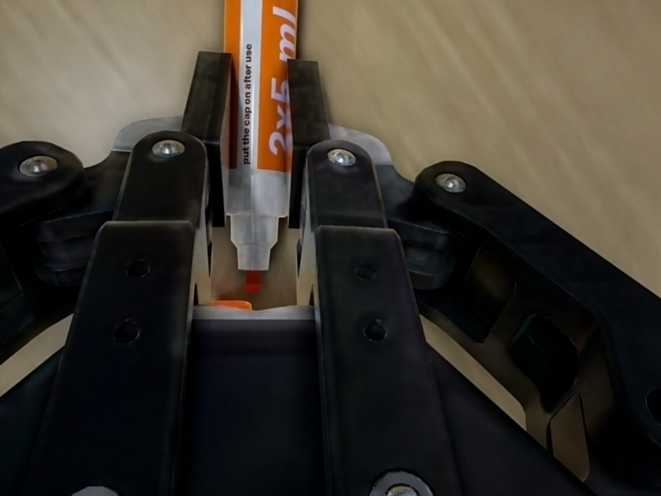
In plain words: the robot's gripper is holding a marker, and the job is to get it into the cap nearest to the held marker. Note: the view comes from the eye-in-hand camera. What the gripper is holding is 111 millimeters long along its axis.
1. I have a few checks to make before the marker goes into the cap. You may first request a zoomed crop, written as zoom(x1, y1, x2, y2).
zoom(150, 130, 340, 320)
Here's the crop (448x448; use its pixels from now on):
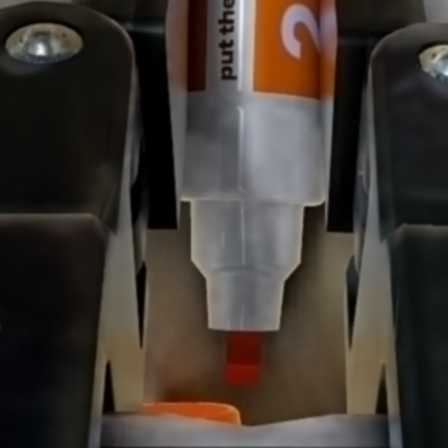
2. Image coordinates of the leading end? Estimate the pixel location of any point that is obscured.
(242,385)
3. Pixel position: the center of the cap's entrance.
(165,411)
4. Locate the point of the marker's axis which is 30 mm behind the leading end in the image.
(251,97)
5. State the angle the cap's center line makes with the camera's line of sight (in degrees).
83 degrees
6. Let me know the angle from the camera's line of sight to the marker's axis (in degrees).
83 degrees
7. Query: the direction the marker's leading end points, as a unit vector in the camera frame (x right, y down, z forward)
[-0.04, 1.00, 0.02]
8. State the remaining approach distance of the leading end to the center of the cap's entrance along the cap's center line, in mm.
2.3 mm
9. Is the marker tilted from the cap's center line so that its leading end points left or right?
left
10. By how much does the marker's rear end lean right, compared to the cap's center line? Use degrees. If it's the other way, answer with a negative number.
3
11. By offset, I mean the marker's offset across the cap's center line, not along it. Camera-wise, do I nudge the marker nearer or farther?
nearer
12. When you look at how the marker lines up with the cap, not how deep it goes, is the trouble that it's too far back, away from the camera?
Yes
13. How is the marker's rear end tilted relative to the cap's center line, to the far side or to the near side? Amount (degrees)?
near side, 1 degree
